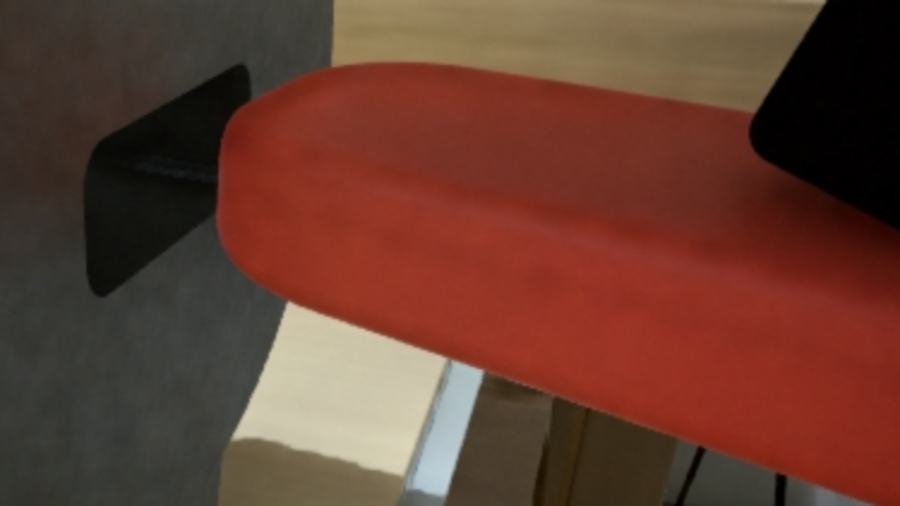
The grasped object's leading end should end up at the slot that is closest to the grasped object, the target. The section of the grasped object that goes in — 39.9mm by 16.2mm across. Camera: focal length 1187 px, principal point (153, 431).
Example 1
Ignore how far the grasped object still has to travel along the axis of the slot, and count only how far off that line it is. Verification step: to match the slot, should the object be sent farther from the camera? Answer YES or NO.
YES

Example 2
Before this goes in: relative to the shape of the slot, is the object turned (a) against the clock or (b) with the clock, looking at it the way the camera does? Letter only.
a

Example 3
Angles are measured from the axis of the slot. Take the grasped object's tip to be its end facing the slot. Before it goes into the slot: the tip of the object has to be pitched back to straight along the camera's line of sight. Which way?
Toward the lens

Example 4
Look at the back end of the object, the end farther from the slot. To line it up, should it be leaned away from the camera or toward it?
Away

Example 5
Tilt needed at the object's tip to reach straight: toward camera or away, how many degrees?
Toward, 6°

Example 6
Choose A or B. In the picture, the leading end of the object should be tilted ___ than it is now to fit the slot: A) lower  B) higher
A

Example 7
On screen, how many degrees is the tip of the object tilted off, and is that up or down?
4°, up

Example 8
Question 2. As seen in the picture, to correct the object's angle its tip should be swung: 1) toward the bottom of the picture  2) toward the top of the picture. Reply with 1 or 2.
1

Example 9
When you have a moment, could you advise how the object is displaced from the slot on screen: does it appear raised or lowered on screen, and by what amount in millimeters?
Raised, 3.8 mm

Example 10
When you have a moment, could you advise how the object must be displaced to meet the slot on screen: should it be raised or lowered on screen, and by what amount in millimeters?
Lowered, 3.8 mm

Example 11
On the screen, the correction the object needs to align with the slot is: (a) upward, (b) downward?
(b) downward
